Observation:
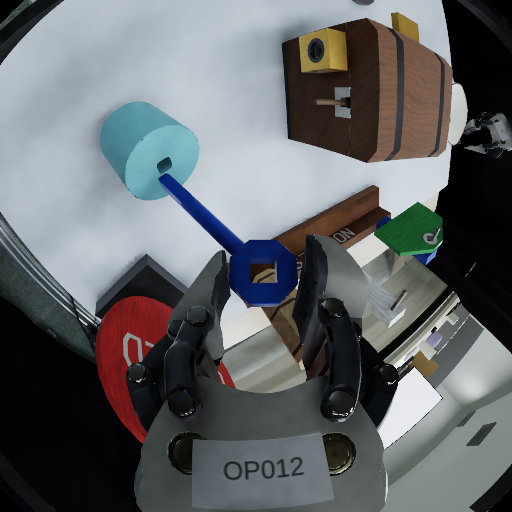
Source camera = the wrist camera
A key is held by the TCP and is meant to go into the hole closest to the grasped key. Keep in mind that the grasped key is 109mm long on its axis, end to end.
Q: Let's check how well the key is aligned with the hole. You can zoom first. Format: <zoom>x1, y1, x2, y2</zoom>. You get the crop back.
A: <zoom>110, 130, 210, 230</zoom>
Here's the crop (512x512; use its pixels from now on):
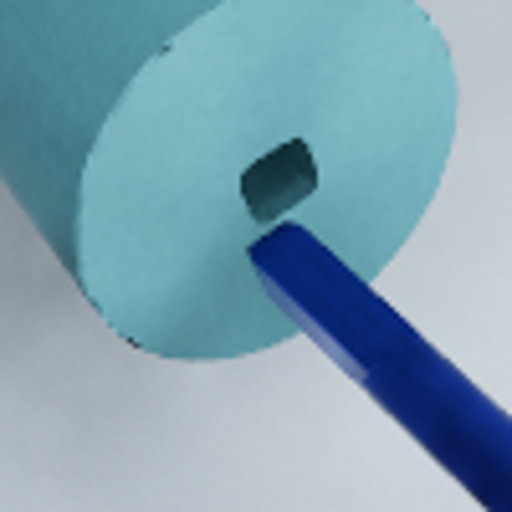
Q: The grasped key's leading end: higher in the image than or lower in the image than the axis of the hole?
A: Lower
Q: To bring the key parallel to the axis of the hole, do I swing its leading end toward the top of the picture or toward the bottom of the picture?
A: Up
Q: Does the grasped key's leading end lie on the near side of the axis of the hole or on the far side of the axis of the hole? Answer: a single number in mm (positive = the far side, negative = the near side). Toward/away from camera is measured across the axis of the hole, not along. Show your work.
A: Leading end at (271, 248), hole at (279, 181)
Gap along the axis ≈ 8.5 mm
Pushed straight in, it lands at (241, 217)
Its miss has a component of 1.9 px to the near side
Scale that way ≈ 5.18 px/mm
Offset = 1.9 / 5.18 = 0.4 mm
=> -0.4
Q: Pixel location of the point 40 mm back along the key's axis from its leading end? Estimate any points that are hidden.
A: (453, 421)
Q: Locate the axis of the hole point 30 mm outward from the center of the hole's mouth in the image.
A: (399, 296)
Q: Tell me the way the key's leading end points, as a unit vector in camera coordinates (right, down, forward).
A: [-0.71, -0.65, 0.26]
